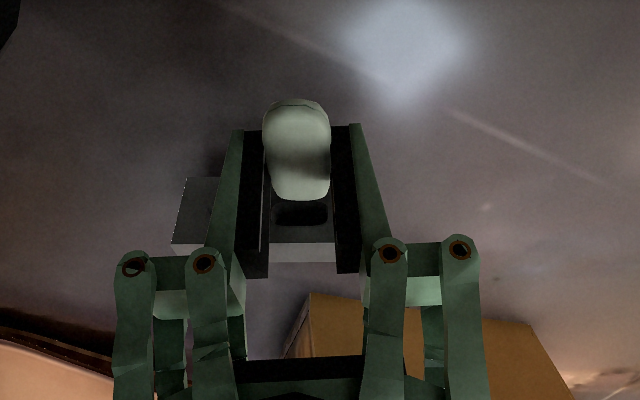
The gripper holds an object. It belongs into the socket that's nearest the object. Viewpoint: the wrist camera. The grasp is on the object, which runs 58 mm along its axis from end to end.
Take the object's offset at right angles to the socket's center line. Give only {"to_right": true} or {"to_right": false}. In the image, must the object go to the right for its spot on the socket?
{"to_right": false}
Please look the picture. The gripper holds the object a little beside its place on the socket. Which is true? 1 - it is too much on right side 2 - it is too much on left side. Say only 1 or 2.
1
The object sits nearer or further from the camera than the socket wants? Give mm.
Further, 4 mm.
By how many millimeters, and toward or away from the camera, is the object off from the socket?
4 mm away from the camera.
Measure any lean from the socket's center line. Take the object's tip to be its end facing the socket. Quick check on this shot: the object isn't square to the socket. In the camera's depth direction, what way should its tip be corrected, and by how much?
Toward the camera, 4°
